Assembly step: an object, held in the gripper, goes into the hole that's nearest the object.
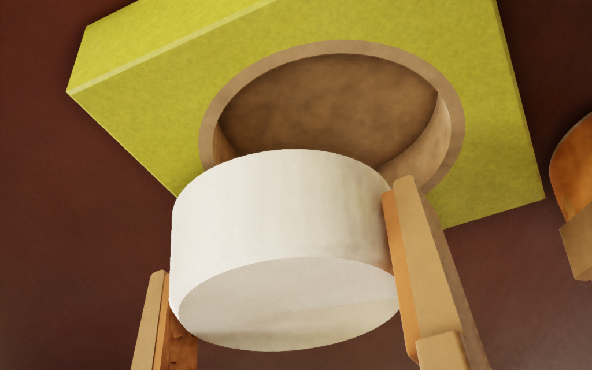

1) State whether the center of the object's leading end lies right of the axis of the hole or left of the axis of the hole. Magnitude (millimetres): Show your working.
Leading end at (284,218), hole at (331,150)
Gap along the axis ≈ 7.0 mm
Pushed straight in, it lands at (283,194)
Its miss has a component of 51.9 px left
Scale that way ≈ 4.3 px/mm
Offset = 51.9 / 4.3 = 12.1 mm
Final answer: Left, 12.1 mm
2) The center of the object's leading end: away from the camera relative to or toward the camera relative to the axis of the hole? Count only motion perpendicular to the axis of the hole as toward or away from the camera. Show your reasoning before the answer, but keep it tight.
Leading end at (284,218), hole at (331,150)
Gap along the axis ≈ 7.0 mm
Pushed straight in, it lands at (283,194)
Its miss has a component of 40.5 px away from the camera
Scale that way ≈ 2.85 px/mm
Offset = 40.5 / 2.85 = 14.2 mm
Final answer: Away
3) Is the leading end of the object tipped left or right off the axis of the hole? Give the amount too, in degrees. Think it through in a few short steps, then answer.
Leading end at (284,218)
20 mm back along its center line: (291,297)
If it were straight, that would be at (287,293)
The difference has a component of 3.1 px right
At about 4.69 px/mm, that's 3.1 / 4.69 = 0.7 mm
Its rear end leans asin(0.7 / 20) = 2° that way, so its leading end points left
Final answer: Left, 2°
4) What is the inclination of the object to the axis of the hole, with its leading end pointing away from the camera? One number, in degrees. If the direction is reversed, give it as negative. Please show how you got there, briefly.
If it were straight, the object would be seen about 53° from end-on
It's seen about 58° from end-on
Its rear end leans 58 - 53 = 5° away from the camera, so its leading end points toward the camera
Final answer: -5
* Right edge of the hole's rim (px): (450,140)
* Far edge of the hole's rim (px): (333,221)
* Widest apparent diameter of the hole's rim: 239 px
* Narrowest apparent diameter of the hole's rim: 166 px
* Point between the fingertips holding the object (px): (284,246)
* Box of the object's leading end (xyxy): [172, 148, 393, 269]
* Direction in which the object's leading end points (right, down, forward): [-0.09, -0.81, 0.57]
